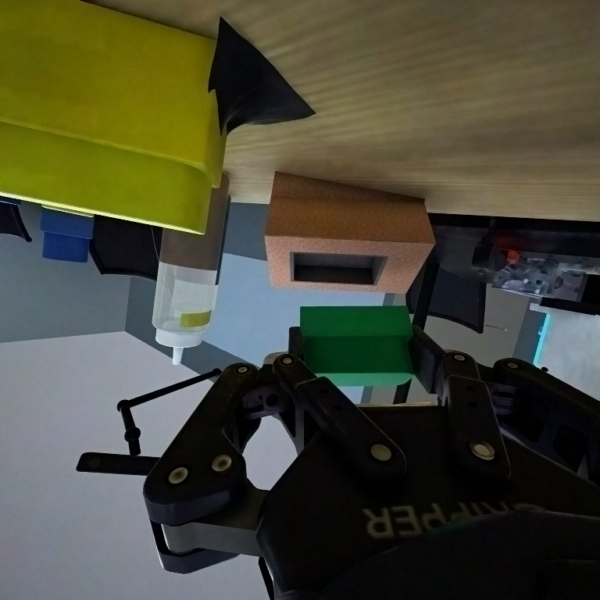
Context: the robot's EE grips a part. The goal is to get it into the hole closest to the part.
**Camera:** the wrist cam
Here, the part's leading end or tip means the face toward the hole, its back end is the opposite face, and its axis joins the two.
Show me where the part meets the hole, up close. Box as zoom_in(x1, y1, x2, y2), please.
zoom_in(250, 180, 510, 440)
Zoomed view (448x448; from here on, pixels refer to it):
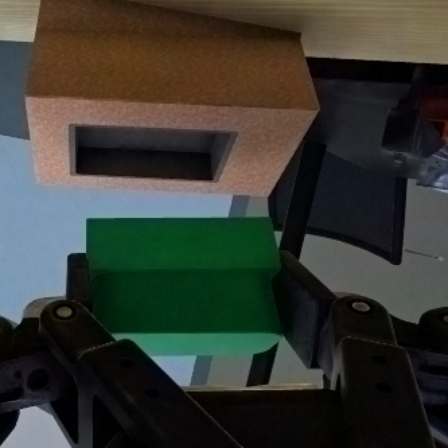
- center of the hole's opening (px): (148, 155)
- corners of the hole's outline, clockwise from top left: (74, 126), (231, 133), (212, 180), (75, 174)
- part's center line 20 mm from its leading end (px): (177, 290)
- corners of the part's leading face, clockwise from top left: (86, 218), (271, 216), (245, 256), (86, 257)
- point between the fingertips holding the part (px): (173, 269)
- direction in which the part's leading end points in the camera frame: [-0.01, -0.86, 0.51]
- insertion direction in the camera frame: [0.06, -0.84, 0.54]
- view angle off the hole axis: 51°
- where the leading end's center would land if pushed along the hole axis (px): (167, 138)

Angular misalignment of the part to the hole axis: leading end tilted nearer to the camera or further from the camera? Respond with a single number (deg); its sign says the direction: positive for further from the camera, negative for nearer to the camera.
-3

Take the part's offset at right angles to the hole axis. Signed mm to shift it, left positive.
8 mm

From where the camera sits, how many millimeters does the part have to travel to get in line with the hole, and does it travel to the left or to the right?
8 mm, to the left

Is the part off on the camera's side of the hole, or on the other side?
the camera's side

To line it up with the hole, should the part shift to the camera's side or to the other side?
the other side

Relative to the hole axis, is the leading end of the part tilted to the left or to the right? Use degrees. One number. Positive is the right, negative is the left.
-3

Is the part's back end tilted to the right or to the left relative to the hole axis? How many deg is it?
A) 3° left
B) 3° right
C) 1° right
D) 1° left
B

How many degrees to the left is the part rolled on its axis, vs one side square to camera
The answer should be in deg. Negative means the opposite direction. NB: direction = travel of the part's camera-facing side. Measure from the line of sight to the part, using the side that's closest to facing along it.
-11
